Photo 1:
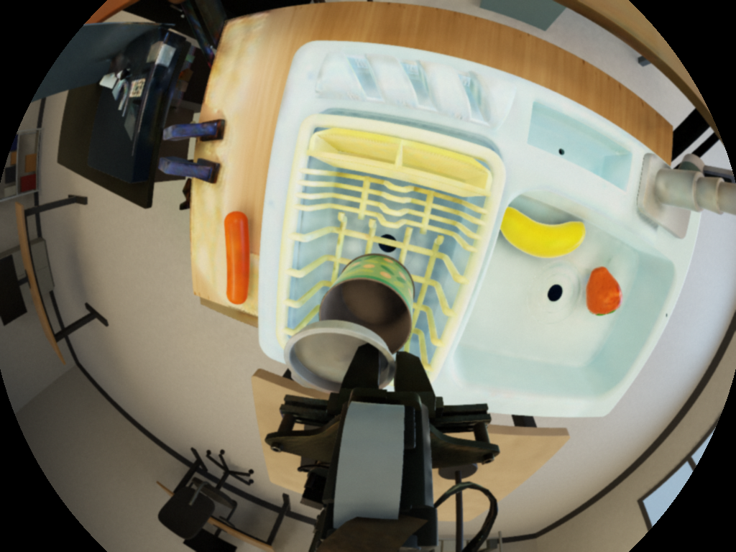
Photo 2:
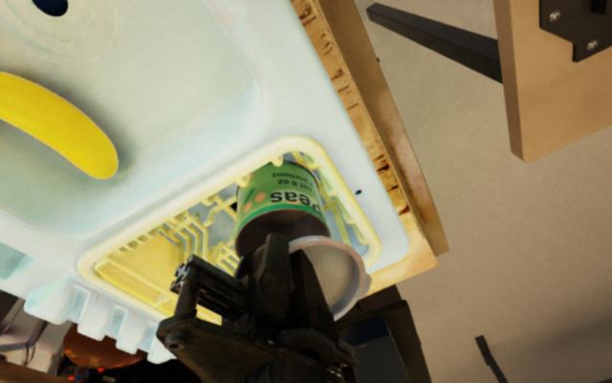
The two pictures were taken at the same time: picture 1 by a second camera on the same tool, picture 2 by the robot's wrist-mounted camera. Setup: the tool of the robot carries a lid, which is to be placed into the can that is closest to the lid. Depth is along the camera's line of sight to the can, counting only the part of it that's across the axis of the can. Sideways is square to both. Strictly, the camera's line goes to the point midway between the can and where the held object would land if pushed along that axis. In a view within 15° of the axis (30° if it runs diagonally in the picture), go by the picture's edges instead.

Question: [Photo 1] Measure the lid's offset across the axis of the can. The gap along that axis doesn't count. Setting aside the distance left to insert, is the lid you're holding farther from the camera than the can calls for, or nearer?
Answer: Farther
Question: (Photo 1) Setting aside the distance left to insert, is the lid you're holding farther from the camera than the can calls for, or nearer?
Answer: Farther
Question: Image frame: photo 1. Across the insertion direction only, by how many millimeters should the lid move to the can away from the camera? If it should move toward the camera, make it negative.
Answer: -11 mm
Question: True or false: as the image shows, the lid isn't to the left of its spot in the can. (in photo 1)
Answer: False
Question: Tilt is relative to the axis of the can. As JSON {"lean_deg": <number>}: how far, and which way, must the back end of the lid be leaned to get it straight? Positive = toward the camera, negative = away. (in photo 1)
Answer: {"lean_deg": 11.1}
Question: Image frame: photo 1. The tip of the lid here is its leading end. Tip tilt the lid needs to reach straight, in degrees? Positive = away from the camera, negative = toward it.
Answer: +11.1°
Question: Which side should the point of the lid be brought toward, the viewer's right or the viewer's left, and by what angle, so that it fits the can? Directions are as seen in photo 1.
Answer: The viewer's right, 9.4°
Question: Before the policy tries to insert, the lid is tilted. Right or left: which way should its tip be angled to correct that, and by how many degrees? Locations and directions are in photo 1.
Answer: Right, 9.4 degrees
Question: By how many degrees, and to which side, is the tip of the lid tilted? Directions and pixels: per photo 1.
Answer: 9.4° to the left
